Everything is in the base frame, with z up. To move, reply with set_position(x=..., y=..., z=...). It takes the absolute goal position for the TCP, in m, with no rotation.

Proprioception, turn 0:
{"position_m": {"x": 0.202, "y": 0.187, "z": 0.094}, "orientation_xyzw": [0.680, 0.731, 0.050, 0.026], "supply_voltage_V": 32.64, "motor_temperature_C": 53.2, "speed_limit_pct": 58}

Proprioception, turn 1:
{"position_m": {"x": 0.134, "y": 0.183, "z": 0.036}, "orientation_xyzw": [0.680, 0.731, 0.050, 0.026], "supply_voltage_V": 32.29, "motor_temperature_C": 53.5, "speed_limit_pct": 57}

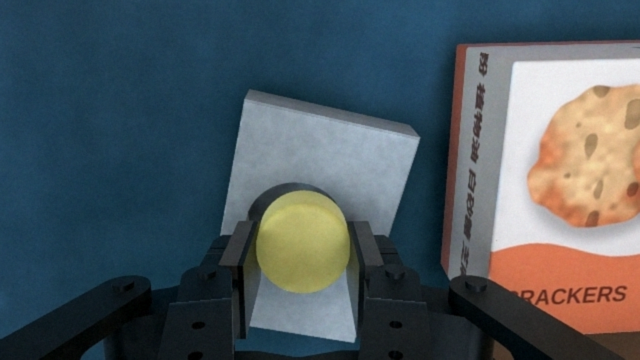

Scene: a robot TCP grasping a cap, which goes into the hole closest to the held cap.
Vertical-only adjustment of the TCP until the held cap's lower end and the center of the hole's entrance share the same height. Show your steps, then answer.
Now at {"x": 0.134, "y": 0.183, "z": 0.036}
Move by {"x": 0.000, "y": 0.000, "z": -0.006}
x: 0.134 + 0.000 = 0.134
y: 0.183 + 0.000 = 0.183
z: 0.036 - 0.006 = 0.030
Answer: set_position(x=0.134, y=0.183, z=0.030)
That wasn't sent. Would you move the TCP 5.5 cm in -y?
set_position(x=0.134, y=0.128, z=0.036)
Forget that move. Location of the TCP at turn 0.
{"x": 0.202, "y": 0.187, "z": 0.094}
